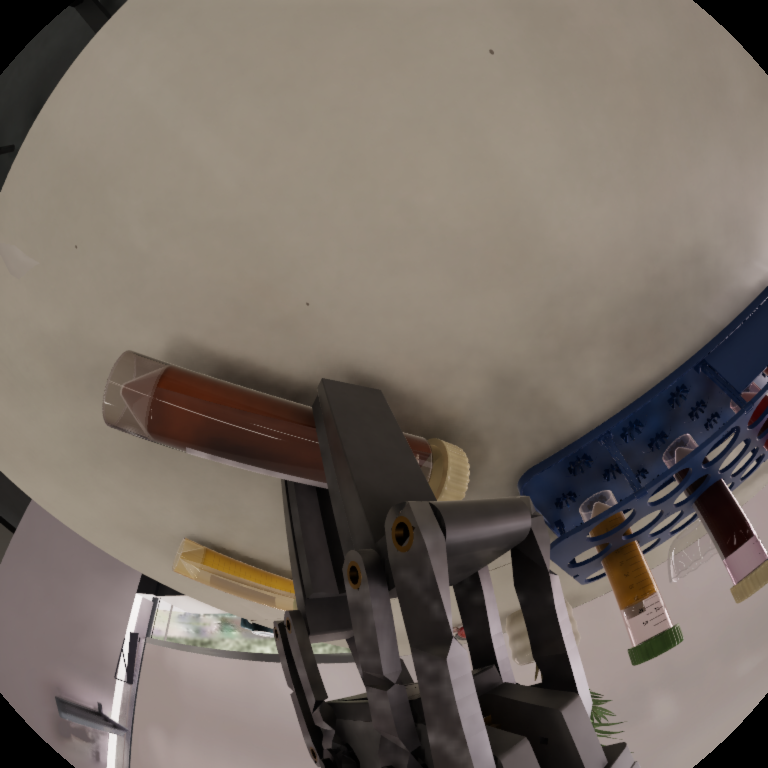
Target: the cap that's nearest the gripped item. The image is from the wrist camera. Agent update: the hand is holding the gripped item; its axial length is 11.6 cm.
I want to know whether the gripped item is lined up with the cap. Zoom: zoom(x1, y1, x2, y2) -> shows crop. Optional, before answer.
zoom(190, 290, 560, 660)
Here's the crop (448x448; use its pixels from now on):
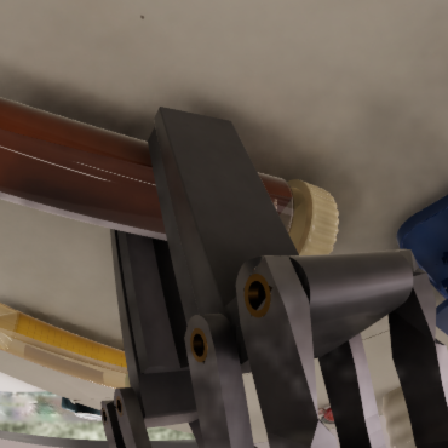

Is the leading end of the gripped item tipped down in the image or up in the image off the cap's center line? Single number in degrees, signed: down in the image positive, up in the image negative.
-6

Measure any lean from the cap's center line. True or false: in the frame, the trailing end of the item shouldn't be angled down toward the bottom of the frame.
True

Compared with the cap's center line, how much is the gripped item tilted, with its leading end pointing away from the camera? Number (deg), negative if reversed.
3

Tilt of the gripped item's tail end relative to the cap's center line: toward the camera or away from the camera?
Toward

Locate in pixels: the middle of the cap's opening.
x=281, y=226

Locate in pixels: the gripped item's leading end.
x=270, y=217

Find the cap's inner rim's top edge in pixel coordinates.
x=294, y=187

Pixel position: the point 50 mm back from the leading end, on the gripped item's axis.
x=124, y=184

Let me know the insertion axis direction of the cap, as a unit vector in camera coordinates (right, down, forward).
[0.87, 0.37, 0.32]

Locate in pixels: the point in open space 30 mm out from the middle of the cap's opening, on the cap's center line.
x=201, y=200

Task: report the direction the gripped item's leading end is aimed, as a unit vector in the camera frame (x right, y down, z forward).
[0.88, 0.29, 0.38]

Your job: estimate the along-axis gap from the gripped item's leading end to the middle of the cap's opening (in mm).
4.9 mm

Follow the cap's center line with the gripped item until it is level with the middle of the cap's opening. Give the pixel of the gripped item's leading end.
x=282, y=221
